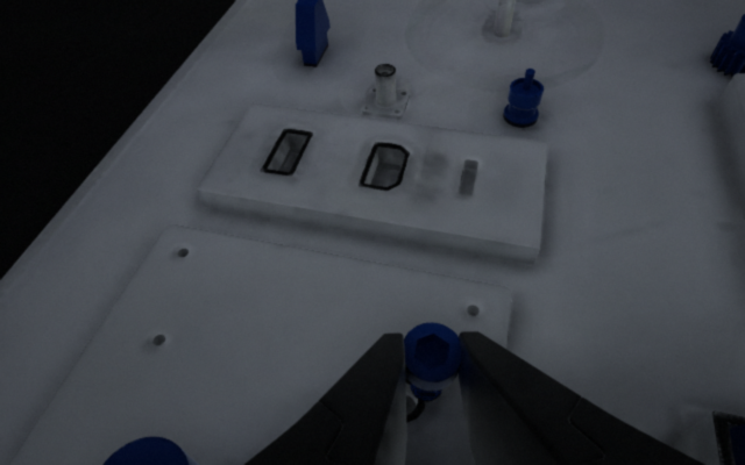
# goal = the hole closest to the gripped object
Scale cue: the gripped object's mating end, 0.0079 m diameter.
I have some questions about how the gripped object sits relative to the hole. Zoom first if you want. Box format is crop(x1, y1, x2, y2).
crop(350, 280, 510, 440)
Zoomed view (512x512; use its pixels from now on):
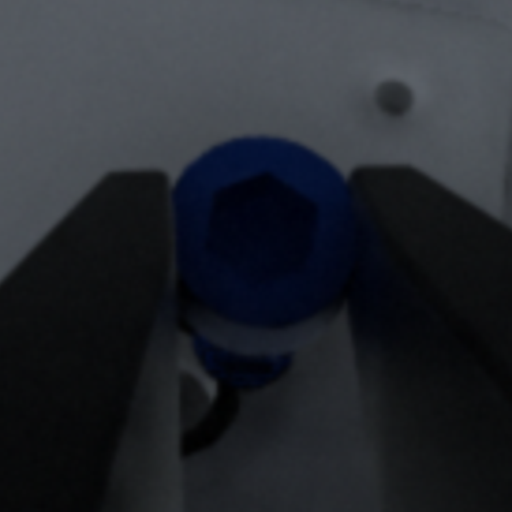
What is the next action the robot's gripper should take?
Swing the gripped object's back end 8° further from the camera, pivoting on its bottom. Shift the gripped object 6.5 mm to the left and 2.7 mm nearer to the camera. Then guide it straight in.
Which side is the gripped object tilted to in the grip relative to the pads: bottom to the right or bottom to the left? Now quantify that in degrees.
0°
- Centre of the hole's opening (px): (157, 379)
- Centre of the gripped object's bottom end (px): (243, 338)
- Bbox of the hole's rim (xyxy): [97, 322, 216, 438]
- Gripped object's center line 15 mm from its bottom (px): (253, 284)
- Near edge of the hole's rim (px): (153, 439)
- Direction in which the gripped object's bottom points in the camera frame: [0.05, 0.51, 0.86]
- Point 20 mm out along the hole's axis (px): (156, 269)
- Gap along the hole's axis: 2.5 mm
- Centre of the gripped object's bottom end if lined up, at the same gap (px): (156, 367)
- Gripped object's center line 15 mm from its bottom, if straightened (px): (252, 254)
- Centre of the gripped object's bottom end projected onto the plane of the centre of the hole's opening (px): (242, 351)
